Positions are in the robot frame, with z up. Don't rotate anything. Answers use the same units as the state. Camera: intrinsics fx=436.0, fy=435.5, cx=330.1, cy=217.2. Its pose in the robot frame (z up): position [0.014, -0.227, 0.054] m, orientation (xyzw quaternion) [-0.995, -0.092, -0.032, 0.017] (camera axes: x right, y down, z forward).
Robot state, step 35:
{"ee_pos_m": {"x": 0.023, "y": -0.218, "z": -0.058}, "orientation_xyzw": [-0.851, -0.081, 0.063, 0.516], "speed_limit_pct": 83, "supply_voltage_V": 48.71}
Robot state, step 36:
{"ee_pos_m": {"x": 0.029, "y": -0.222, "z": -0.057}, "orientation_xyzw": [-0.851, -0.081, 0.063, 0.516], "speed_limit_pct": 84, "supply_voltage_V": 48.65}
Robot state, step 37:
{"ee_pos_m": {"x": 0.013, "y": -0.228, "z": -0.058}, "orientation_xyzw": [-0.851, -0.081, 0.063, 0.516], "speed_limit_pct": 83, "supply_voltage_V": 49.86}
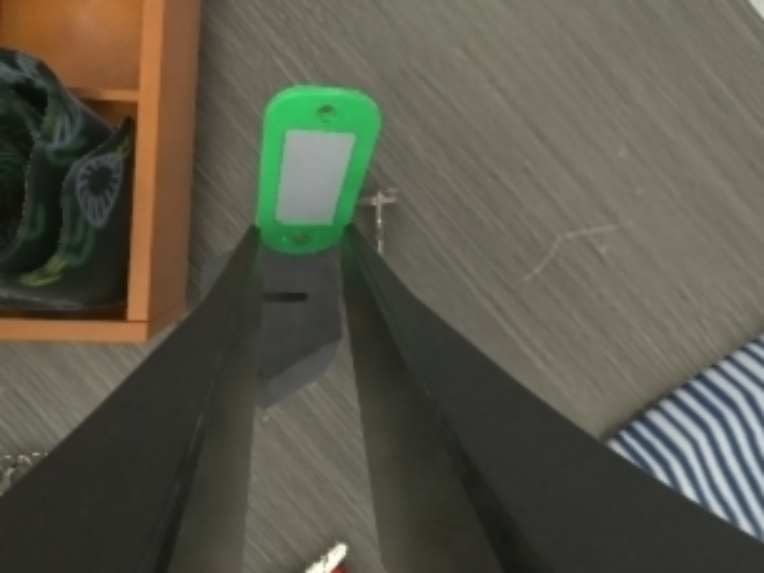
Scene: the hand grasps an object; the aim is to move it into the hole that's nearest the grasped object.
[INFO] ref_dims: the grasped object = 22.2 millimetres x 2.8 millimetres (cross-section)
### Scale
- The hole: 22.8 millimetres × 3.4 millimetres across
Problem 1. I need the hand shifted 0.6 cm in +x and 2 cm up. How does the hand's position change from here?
{"x": 0.006, "y": 0.000, "z": 0.020}
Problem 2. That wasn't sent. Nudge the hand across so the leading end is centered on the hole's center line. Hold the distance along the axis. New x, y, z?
{"x": 0.008, "y": -0.229, "z": -0.057}
